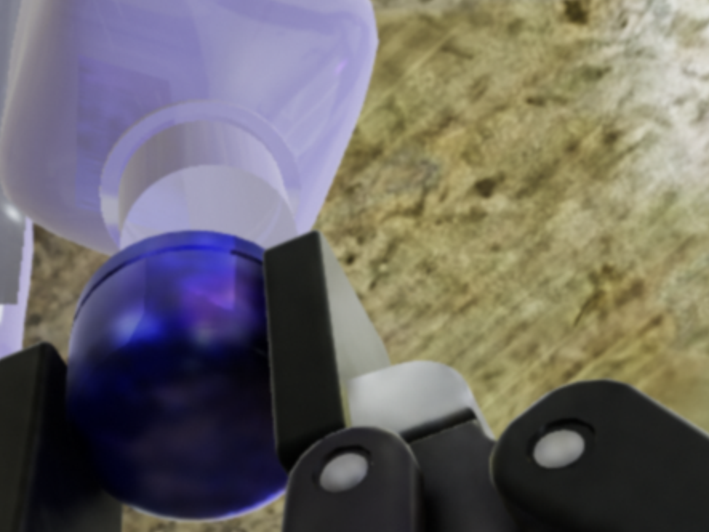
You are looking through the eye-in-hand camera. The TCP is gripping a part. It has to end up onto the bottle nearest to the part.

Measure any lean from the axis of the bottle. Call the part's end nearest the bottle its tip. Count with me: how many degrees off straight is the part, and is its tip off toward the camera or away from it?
5 degrees, toward the camera.
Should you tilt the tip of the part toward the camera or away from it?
away
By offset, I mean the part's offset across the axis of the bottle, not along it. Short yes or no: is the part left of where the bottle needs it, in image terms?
Yes
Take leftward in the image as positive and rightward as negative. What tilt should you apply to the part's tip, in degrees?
4°
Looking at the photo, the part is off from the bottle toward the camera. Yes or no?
Yes
